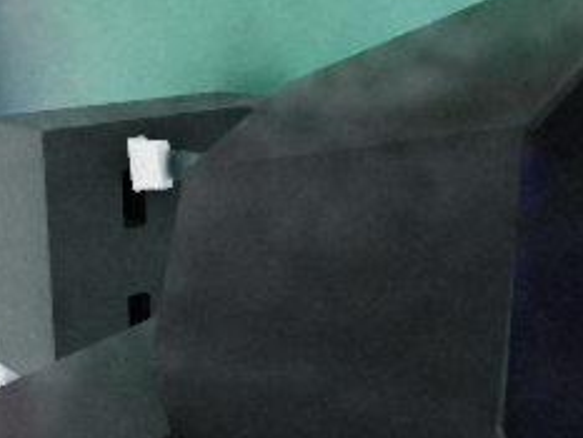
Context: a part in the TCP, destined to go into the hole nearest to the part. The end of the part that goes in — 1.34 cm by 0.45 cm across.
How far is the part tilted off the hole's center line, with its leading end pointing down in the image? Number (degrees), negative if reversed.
10
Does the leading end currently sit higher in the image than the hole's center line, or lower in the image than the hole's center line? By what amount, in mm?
Higher, 8.4 mm
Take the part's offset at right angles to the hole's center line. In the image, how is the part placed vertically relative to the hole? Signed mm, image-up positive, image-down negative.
+8.4 mm
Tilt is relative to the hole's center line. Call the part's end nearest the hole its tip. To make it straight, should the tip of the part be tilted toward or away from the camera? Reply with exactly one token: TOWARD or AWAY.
TOWARD
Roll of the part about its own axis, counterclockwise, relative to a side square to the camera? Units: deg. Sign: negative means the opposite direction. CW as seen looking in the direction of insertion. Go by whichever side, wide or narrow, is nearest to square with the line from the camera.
2
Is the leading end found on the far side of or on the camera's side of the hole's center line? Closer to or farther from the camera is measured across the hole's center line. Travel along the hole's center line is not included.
Camera's side
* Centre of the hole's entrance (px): (134,197)
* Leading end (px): (135,164)
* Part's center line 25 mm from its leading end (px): (188,157)
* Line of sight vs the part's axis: 30°
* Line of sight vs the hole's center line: 32°
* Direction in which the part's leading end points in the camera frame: [-0.62, 0.13, 0.78]
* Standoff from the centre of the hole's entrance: 7.3 mm
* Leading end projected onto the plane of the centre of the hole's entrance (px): (121,161)
